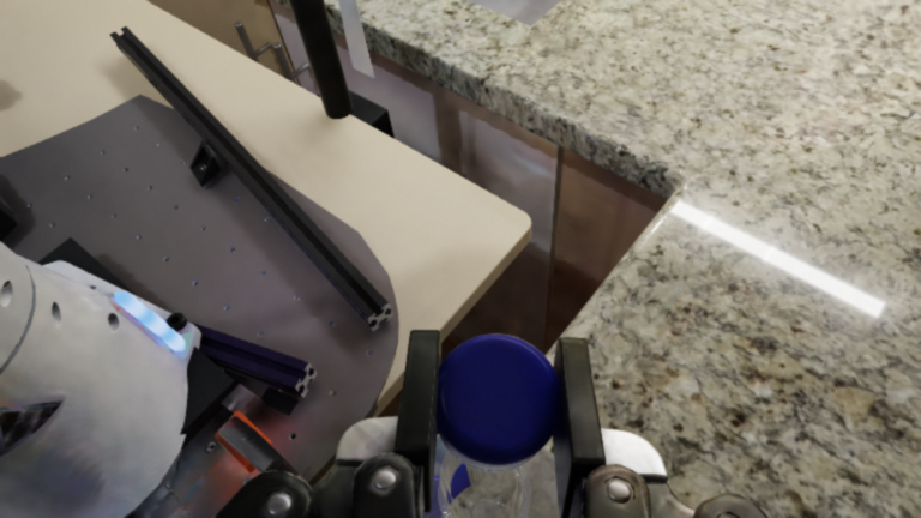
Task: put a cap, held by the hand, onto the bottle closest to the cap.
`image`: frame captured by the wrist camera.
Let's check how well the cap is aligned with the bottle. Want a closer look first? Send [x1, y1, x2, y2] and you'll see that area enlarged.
[330, 238, 610, 518]
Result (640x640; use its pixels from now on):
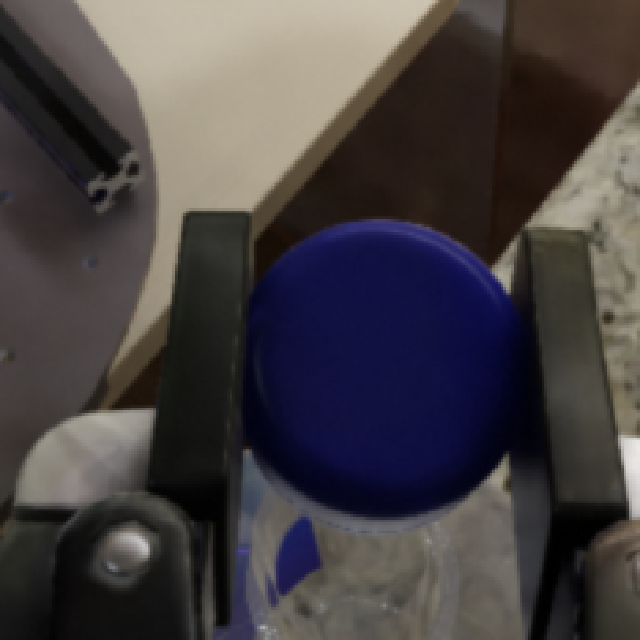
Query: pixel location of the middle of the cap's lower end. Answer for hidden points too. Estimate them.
[371, 397]
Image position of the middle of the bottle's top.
[346, 541]
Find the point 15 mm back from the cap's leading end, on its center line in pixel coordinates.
[379, 370]
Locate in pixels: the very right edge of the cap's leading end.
[500, 379]
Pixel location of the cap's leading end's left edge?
[241, 416]
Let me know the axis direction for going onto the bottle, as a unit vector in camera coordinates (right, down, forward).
[0.08, 0.56, 0.83]
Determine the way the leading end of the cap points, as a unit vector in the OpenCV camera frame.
[0.00, 0.42, 0.91]
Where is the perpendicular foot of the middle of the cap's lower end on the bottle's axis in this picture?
[330, 463]
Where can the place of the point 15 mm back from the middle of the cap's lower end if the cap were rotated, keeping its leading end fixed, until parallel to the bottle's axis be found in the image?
[366, 348]
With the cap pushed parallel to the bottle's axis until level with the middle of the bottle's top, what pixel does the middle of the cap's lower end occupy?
[381, 483]
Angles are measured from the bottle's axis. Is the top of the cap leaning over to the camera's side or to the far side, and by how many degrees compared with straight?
To the camera's side, 10 degrees.
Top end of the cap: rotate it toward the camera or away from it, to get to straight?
Away
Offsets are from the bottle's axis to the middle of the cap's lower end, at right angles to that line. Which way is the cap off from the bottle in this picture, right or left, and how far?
Right, 5.7 mm
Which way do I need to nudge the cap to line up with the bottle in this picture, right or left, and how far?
Left, 5.7 mm
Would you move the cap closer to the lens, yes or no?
Yes
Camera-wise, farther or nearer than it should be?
Farther
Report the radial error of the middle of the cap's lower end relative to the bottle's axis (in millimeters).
8.8 mm
